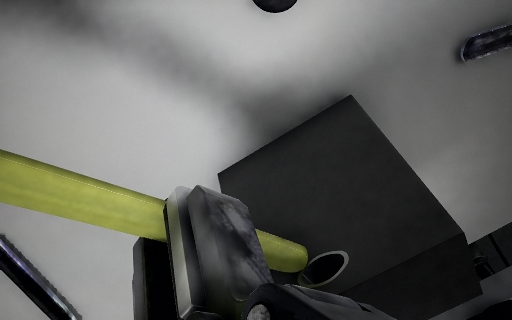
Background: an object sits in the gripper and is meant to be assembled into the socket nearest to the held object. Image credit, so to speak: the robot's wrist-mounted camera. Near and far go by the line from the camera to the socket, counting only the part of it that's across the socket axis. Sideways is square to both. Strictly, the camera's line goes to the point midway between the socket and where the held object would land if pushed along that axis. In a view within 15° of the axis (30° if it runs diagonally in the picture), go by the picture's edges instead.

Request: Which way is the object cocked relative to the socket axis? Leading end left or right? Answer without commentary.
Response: right
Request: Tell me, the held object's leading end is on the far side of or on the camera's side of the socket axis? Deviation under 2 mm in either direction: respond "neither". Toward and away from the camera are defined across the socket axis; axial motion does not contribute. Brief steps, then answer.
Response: Leading end at (300, 261), socket at (322, 268)
Gap along the axis ≈ 2.0 mm
Pushed straight in, it lands at (302, 263)
Its miss has a component of 17.5 px away from the camera
Scale that way ≈ 2.45 px/mm
Offset = 17.5 / 2.45 = 7.1 mm
=> far side
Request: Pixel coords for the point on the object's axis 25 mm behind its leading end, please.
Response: (246, 245)
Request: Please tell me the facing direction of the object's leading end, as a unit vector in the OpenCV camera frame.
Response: [0.76, 0.34, 0.55]
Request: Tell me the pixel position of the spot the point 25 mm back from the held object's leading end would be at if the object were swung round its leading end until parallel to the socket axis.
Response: (267, 225)
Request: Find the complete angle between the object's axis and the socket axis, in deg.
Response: 23
